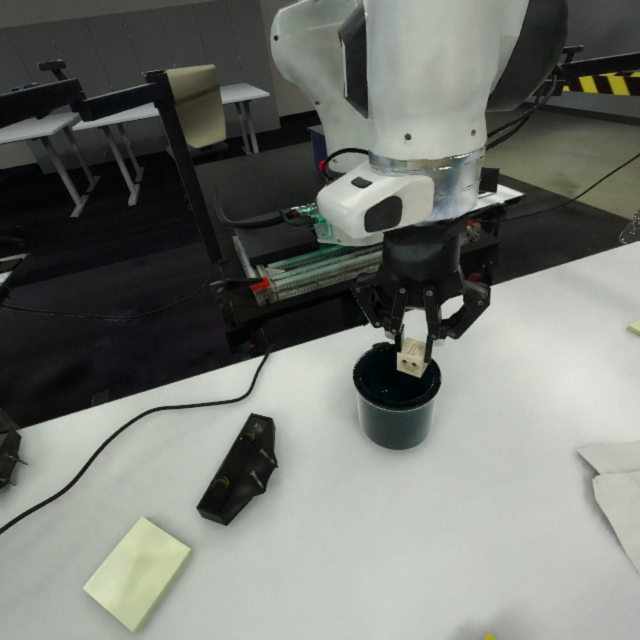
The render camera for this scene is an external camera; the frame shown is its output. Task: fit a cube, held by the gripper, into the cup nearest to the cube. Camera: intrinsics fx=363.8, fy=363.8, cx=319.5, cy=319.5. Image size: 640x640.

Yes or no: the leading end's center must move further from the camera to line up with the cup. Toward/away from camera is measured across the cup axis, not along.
No
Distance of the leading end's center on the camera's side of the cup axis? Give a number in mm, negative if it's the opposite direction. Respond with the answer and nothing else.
-12.5
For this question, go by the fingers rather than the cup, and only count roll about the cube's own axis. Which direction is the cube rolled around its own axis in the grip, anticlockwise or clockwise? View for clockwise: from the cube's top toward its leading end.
Clockwise
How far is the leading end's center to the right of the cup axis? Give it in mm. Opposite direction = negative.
19.3
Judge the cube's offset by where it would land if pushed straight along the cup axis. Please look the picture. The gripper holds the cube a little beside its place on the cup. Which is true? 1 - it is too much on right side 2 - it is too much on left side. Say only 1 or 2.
1
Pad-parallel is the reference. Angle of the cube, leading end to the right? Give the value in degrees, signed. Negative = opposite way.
1
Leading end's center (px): (413, 365)
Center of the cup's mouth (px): (396, 372)
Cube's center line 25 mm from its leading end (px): (413, 350)
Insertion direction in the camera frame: [0.12, 0.78, 0.62]
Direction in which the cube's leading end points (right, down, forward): [0.13, 0.77, 0.62]
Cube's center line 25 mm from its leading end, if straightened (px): (414, 350)
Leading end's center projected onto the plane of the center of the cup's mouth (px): (413, 366)
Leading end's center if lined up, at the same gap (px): (396, 372)
